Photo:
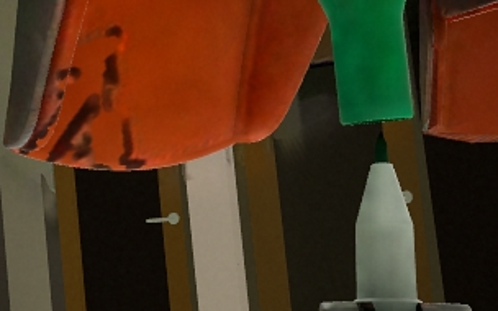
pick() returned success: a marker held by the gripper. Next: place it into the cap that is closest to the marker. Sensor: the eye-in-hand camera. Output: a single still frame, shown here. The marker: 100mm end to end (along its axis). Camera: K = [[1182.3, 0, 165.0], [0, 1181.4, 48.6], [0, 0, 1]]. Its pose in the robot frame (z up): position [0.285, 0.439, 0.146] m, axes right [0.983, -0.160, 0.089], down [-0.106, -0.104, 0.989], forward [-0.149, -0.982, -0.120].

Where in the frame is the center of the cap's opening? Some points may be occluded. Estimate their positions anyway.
(377, 121)

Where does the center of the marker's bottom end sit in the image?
(380, 130)

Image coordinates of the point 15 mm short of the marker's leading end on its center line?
(384, 232)

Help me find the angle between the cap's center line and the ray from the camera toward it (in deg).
88

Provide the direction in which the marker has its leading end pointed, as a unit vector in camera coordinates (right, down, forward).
[0.01, -0.97, 0.24]

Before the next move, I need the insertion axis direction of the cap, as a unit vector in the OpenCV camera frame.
[-0.09, -0.99, 0.12]

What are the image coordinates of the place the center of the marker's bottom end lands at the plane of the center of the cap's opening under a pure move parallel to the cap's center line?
(379, 121)

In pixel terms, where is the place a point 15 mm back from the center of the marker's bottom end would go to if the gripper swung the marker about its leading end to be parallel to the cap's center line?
(391, 232)

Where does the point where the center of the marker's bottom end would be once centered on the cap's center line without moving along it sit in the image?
(378, 130)

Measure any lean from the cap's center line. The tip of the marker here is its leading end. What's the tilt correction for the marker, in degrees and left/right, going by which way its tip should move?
4° left

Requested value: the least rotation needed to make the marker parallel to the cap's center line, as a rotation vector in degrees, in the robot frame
[8, 4, 0]

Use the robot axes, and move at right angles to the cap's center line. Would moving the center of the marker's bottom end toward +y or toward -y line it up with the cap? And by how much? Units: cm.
Unclear from this view: somewhere between 0.9 cm -y and 1.3 cm +y. I'd look again from closer, or from another side.

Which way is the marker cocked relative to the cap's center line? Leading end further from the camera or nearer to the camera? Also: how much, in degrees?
8° further

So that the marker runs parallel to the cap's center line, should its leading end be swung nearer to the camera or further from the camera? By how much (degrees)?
8° nearer

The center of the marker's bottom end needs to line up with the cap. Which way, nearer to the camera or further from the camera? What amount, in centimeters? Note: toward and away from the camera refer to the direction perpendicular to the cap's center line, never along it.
Hard to tell from this view: somewhere between 1.4 cm nearer and 1.0 cm further. I'd look again from closer, or from another side.

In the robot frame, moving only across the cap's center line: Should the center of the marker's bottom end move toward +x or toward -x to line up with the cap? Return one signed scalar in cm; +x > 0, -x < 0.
0.0

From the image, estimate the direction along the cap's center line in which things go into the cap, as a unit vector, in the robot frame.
[0.00, 0.00, -1.00]
